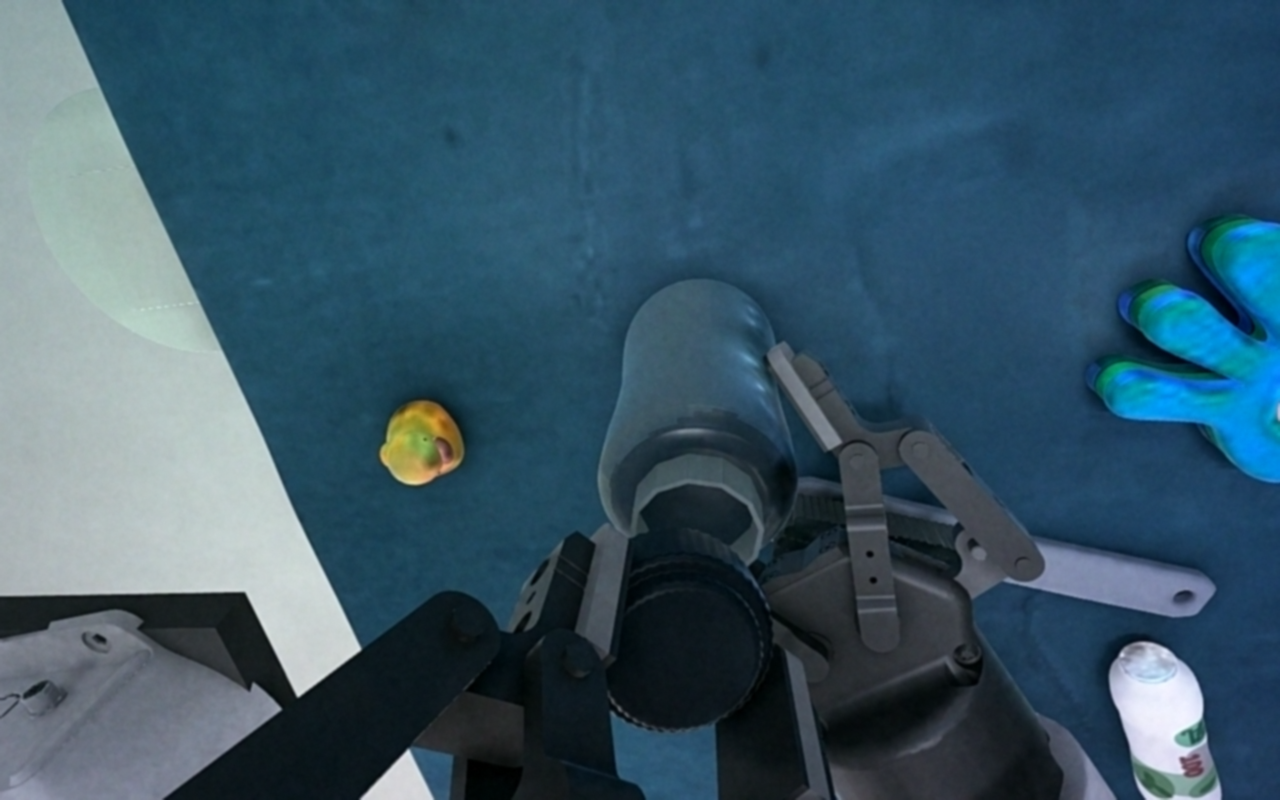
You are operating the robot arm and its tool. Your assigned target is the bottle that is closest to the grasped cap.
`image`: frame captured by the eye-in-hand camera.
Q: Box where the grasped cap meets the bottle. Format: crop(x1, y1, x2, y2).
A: crop(470, 430, 820, 780)
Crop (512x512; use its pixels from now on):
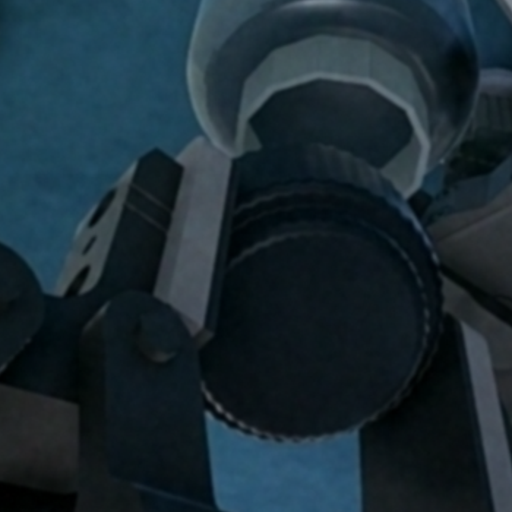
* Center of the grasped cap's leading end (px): (291, 265)
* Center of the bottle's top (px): (329, 152)
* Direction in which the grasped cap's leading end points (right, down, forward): [-0.08, -0.18, 0.98]
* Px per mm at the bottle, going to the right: 5.5
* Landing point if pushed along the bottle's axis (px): (299, 149)
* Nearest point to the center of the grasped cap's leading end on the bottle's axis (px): (325, 269)
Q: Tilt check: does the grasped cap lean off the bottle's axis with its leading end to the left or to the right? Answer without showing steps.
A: Left
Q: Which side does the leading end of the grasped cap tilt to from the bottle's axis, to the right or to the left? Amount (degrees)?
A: Left, 9 deg
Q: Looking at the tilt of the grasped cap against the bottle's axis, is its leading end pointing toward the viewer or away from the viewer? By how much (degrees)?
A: Away, 18 deg
